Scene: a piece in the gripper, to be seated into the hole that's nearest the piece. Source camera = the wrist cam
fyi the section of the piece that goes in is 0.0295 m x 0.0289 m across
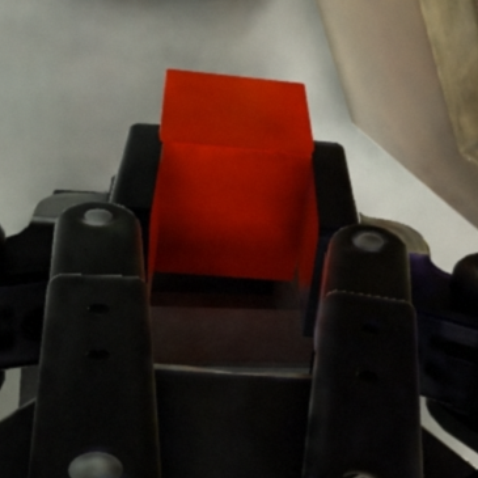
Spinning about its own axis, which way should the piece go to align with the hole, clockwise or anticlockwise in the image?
It should go anticlockwise.
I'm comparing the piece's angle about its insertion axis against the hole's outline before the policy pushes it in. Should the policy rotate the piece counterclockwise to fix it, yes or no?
Yes.
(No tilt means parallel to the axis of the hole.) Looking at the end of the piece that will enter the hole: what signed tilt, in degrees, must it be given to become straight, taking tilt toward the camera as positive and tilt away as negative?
17°
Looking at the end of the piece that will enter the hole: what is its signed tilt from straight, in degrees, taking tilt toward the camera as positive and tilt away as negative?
-17°
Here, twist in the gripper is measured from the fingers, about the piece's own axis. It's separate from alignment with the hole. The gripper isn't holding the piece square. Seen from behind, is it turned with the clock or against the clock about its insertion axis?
It's turned against the clock.
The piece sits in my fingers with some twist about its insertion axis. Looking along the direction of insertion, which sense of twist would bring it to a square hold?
Clockwise
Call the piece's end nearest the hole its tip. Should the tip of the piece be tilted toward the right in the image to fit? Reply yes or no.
yes
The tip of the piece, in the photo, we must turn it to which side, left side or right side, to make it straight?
right
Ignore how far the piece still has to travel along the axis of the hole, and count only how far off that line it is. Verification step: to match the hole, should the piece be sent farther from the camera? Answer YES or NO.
NO
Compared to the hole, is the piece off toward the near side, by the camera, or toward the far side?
Toward the far side, 2.7 mm.
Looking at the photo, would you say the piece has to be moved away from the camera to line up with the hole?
No
